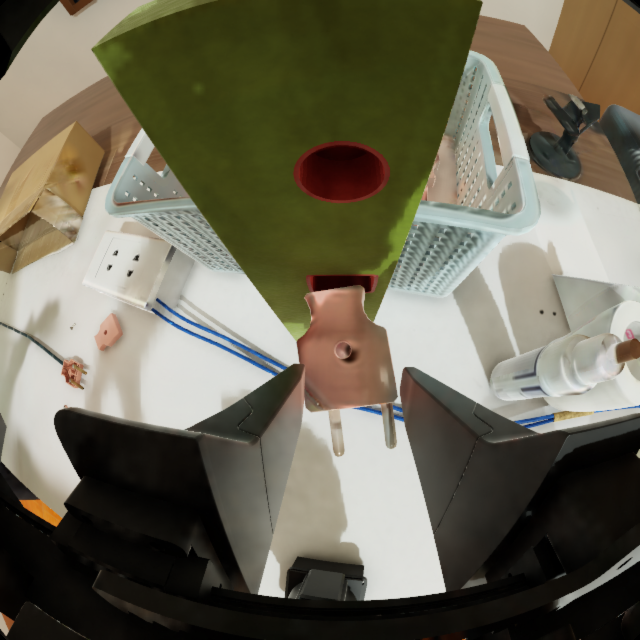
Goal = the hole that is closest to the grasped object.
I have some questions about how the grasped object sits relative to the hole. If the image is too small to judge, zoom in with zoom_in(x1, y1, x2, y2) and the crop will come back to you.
zoom_in(190, 240, 450, 500)
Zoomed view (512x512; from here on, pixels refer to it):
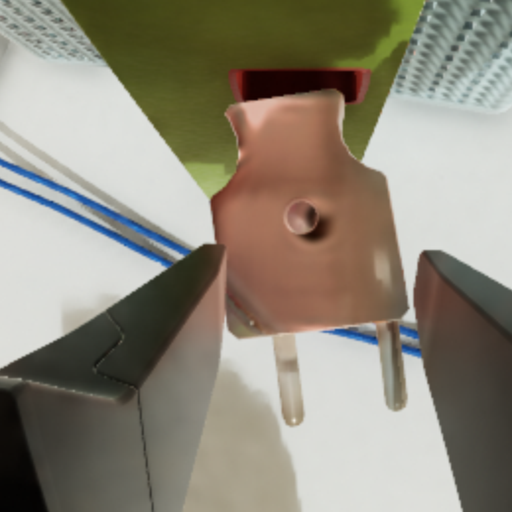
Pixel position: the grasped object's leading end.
[286, 105]
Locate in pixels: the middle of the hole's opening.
[299, 87]
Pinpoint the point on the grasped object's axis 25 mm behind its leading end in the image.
[302, 234]
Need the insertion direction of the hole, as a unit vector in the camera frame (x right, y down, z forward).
[0.01, -0.97, 0.25]
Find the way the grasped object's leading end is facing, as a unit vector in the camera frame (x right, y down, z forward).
[-0.11, -0.96, 0.26]
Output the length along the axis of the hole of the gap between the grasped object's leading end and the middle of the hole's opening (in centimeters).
0.4
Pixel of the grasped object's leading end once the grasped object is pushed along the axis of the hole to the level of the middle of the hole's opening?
[286, 87]
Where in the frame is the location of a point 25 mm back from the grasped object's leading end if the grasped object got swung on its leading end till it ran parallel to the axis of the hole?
[286, 236]
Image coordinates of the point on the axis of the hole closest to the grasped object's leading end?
[299, 105]
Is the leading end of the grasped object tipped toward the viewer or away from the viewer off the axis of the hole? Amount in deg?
0°
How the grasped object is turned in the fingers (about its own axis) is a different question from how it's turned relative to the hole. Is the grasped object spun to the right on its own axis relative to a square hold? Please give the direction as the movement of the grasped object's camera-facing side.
No
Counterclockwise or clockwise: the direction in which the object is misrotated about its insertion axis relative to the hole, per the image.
counterclockwise
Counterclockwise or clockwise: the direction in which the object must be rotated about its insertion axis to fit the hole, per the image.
clockwise
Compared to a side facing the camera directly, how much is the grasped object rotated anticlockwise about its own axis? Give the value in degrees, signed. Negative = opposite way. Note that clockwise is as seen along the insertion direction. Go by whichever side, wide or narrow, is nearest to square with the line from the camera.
4
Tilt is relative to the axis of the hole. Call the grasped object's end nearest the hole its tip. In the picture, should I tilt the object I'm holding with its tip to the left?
No
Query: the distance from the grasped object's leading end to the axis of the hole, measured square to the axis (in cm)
0.3
